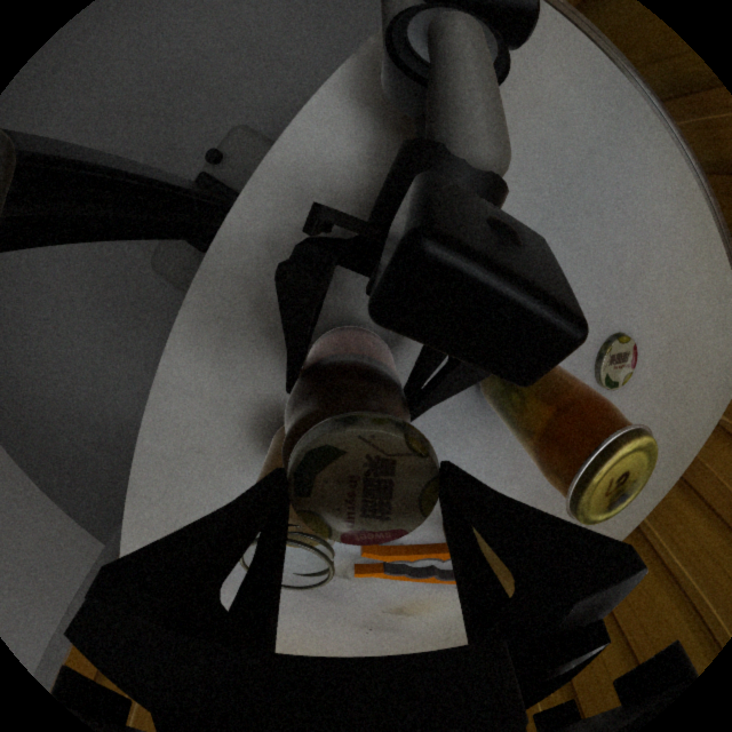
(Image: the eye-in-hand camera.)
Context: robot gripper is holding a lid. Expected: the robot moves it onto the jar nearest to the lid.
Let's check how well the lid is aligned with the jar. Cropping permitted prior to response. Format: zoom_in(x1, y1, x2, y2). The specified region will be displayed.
zoom_in(170, 340, 490, 660)
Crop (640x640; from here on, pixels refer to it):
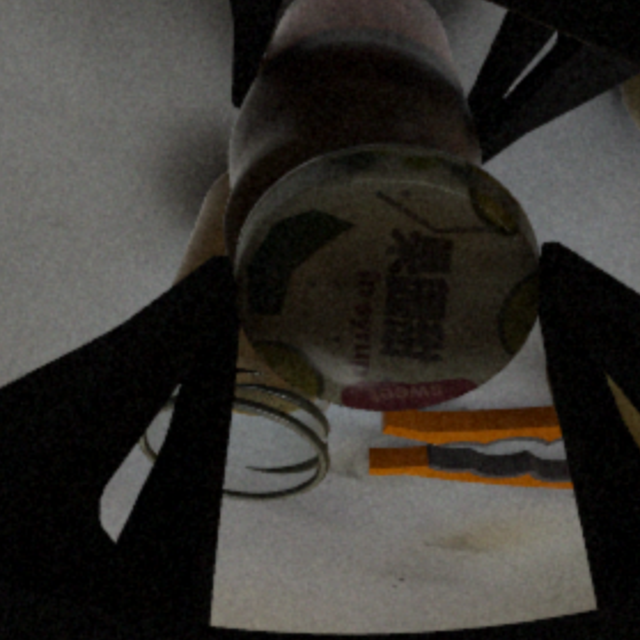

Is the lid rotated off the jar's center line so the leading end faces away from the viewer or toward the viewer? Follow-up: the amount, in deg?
Away, 7°

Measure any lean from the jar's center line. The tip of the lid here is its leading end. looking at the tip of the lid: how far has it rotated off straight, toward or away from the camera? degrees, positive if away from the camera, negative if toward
+7°

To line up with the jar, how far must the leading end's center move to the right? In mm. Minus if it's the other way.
-7

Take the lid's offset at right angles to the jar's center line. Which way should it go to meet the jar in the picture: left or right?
Left
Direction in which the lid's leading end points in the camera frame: [-0.02, -0.24, 0.97]
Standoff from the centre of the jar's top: 6 mm
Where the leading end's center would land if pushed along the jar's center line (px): (386, 259)
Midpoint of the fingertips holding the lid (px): (386, 278)

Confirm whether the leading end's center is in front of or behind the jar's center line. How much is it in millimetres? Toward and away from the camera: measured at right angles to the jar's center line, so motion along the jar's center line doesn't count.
0 mm
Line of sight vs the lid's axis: 35°
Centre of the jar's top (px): (350, 258)
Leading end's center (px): (387, 279)
